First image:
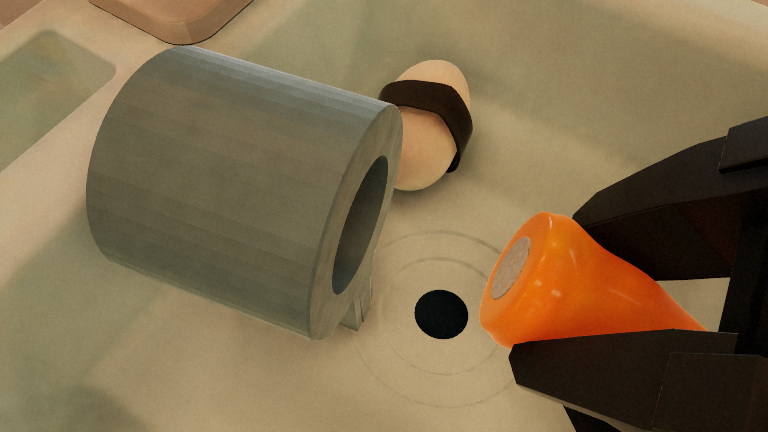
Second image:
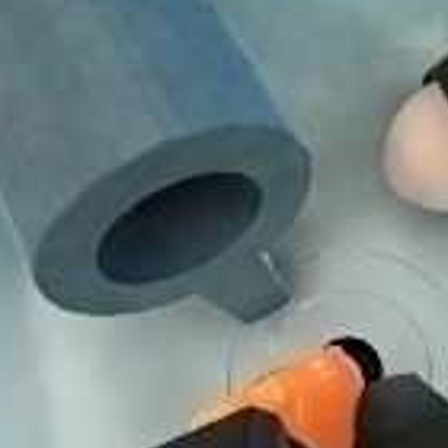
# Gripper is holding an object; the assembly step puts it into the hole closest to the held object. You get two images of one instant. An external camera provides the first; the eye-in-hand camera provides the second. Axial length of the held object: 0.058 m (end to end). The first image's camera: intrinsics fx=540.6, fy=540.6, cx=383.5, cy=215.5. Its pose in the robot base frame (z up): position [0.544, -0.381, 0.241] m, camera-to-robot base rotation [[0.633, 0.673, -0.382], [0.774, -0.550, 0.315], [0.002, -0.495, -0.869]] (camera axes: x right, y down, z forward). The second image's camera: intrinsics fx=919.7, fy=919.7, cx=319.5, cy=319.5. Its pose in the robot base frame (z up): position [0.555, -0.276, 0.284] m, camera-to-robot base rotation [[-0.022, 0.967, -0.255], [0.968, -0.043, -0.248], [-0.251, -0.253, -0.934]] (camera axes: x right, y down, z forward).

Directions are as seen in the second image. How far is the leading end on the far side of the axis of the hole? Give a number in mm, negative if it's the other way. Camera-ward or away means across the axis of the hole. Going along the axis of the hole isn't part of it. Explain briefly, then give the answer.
The second image: leading end at (262, 379), hole at (181, 231)
The first image: leading end at (509, 266), hole at (362, 225)
Let g be the gap along the axis, d the offset away from the second image's camera, and s the offset to the right in the second image
s ≈ 0.6 mm
In the second image it looks 29.9 mm out along the axis: 0.87 g + 0.49 d = 29.9
In the first image it looks -1.7 mm across the axis (down is positive): 0.6 d - 0.8 s = -1.7
Solving: g = 35.5 mm, d = -2.0 mm
=> -2.0
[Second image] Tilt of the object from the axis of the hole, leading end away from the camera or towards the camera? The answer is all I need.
Towards
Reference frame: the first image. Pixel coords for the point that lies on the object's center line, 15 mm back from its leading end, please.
(566, 298)
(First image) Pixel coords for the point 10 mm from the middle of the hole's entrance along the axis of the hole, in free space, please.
(401, 238)
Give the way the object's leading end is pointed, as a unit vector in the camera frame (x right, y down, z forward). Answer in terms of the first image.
[-0.88, -0.48, -0.04]
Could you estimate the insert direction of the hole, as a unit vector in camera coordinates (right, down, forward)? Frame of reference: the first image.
[-0.93, -0.31, 0.17]
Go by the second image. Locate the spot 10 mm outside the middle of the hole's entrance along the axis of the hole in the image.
(202, 272)
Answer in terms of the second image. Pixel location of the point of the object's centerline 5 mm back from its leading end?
(275, 404)
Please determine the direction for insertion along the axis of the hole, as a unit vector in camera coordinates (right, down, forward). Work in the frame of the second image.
[-0.46, -0.82, 0.34]
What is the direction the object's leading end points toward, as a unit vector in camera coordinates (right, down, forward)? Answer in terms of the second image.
[-0.47, -0.88, 0.07]
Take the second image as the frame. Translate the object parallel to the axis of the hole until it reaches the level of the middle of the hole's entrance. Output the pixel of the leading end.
(181, 225)
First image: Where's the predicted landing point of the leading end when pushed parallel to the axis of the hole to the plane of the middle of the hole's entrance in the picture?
(363, 217)
